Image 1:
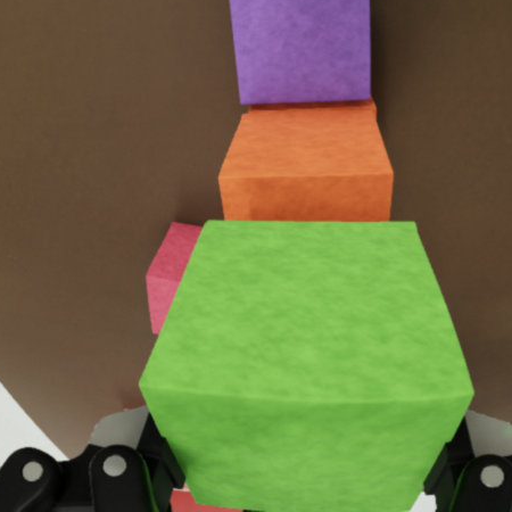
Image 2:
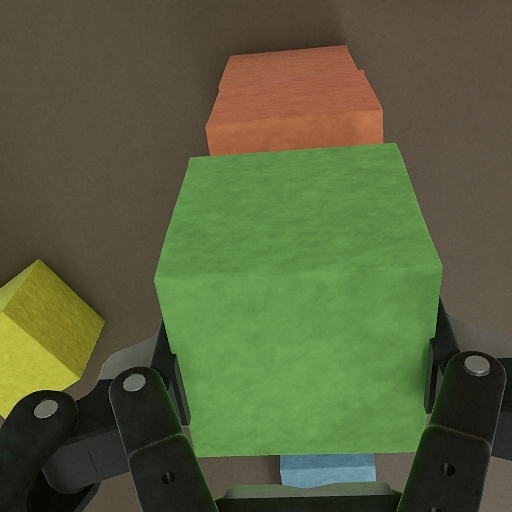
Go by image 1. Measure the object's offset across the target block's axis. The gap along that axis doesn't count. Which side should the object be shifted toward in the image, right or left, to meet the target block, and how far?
Left, 1 mm
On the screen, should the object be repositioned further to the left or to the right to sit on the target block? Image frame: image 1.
It should be repositioned further to the left.
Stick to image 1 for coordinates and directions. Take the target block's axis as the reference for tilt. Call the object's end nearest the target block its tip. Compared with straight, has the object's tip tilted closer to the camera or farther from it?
Farther from the camera.
